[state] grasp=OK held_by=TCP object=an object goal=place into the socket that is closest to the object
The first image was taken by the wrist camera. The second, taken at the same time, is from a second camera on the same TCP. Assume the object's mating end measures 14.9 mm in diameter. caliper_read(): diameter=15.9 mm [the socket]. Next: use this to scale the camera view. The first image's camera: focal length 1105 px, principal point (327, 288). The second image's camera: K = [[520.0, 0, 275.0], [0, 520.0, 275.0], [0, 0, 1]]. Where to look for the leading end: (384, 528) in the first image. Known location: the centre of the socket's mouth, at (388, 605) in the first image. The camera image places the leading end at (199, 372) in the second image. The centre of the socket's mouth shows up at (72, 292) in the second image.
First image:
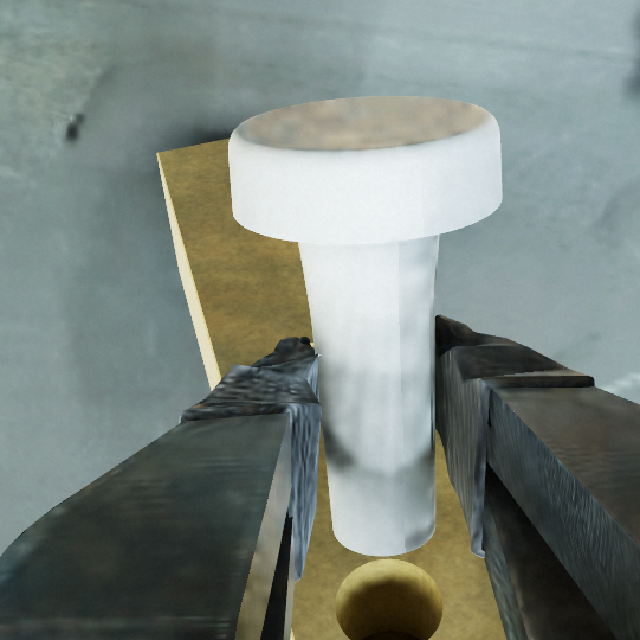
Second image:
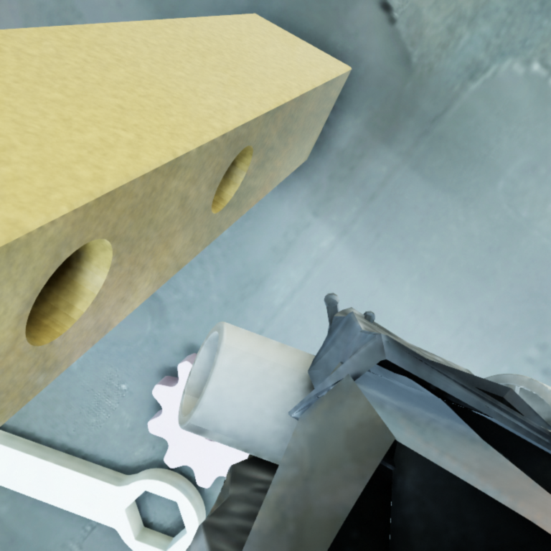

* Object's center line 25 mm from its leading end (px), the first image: (375, 359)
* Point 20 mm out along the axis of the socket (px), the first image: (385, 522)
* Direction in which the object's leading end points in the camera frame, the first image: [0.06, 0.93, 0.35]
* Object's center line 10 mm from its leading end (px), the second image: (271, 399)
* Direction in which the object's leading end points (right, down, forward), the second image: [-0.88, -0.39, -0.26]
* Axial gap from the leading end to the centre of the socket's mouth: 19.3 mm
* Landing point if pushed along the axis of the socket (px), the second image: (71, 291)
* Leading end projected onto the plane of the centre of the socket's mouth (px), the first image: (387, 607)
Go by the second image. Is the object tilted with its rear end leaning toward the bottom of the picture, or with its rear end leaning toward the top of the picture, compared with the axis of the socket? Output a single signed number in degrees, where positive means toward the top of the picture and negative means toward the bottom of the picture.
11
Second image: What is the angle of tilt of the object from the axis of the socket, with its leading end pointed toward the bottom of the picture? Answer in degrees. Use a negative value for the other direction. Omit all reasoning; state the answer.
11
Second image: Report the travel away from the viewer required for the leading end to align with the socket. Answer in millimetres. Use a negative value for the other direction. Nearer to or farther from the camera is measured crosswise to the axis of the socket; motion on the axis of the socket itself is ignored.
0.5
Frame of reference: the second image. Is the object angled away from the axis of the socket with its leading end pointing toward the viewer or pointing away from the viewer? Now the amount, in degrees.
18 deg toward
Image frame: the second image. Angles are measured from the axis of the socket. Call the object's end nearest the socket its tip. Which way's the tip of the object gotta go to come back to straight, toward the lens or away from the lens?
Away
